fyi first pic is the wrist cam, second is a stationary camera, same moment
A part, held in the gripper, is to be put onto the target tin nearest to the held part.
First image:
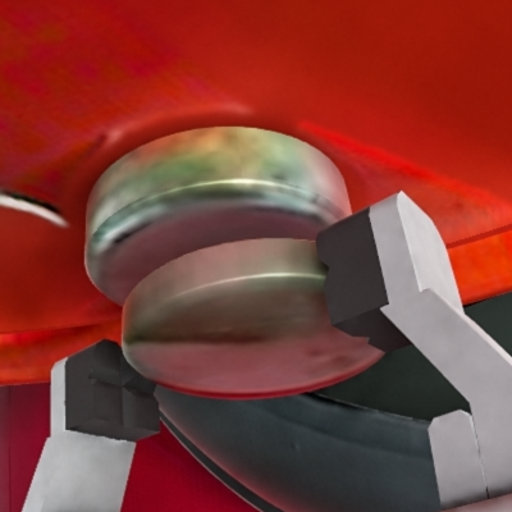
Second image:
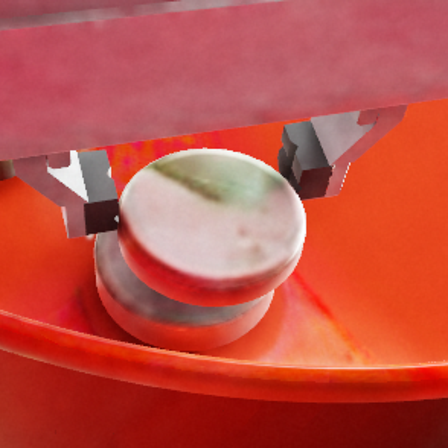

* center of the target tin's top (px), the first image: (222, 267)
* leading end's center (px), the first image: (259, 313)
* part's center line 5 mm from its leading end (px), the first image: (261, 336)
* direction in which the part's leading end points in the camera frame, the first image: [-0.07, -0.88, 0.47]
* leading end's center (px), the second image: (210, 232)
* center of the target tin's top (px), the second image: (188, 249)
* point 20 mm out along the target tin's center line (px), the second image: (191, 208)
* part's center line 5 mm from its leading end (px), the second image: (211, 221)
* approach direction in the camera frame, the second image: [-0.09, 0.53, 0.85]
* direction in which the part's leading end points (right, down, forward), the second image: [-0.08, 0.57, 0.82]
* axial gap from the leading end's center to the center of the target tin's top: 12 mm
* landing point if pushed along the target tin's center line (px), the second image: (208, 255)
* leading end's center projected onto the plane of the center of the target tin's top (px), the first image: (253, 263)

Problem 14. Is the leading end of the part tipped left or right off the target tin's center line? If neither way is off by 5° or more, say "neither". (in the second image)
neither

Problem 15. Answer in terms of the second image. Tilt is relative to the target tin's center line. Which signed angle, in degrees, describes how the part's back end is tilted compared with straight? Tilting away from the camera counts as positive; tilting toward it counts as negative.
+3°

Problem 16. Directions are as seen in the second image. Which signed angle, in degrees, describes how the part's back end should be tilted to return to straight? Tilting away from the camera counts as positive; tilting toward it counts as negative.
-3°

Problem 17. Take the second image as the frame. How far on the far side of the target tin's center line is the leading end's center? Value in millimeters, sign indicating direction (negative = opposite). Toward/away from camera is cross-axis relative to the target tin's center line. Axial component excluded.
-2
